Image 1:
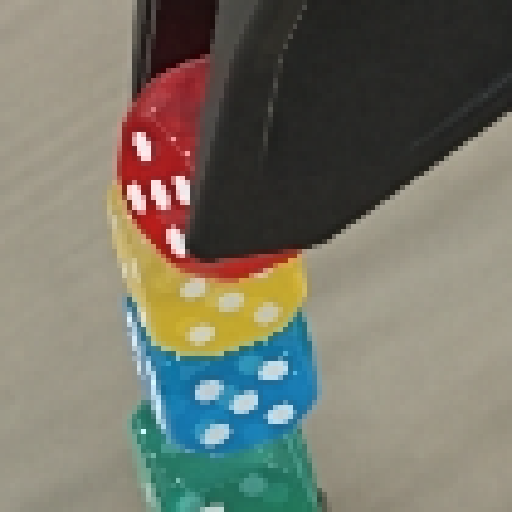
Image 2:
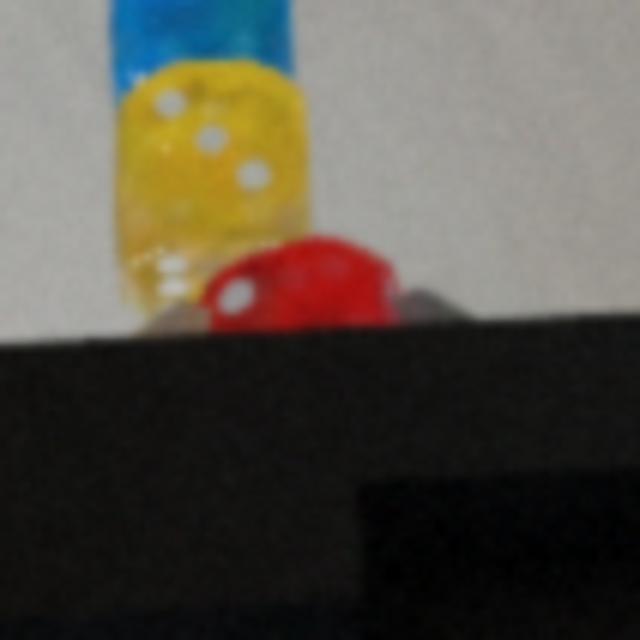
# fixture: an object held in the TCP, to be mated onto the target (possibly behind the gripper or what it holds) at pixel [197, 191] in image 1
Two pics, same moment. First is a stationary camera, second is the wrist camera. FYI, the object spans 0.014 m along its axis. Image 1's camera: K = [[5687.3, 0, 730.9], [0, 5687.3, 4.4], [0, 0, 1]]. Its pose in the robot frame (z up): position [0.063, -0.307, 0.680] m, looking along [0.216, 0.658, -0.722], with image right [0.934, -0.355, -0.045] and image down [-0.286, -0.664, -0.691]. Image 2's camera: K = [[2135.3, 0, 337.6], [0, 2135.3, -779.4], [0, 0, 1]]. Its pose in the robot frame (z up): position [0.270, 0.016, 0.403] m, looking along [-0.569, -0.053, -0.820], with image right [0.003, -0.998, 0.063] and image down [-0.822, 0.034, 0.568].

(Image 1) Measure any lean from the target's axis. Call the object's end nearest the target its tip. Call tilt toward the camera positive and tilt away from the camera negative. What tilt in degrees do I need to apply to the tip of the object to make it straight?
-3°
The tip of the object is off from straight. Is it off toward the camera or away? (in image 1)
toward
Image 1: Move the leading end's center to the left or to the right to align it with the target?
Left
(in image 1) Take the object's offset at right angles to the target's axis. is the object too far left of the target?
no
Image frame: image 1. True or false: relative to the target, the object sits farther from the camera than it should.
False
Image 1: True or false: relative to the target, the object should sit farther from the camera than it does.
True
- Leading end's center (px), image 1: x=221, y=226
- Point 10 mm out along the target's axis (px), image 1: x=184, y=111
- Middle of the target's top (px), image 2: x=215, y=285
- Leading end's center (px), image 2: x=307, y=305
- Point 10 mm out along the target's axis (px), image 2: x=218, y=430
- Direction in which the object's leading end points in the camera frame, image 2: [-0.05, -0.38, 0.92]
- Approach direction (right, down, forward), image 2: [-0.06, -0.57, 0.82]
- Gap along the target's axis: 2.0 mm
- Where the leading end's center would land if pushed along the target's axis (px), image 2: x=305, y=277
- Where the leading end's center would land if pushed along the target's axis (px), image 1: x=223, y=241
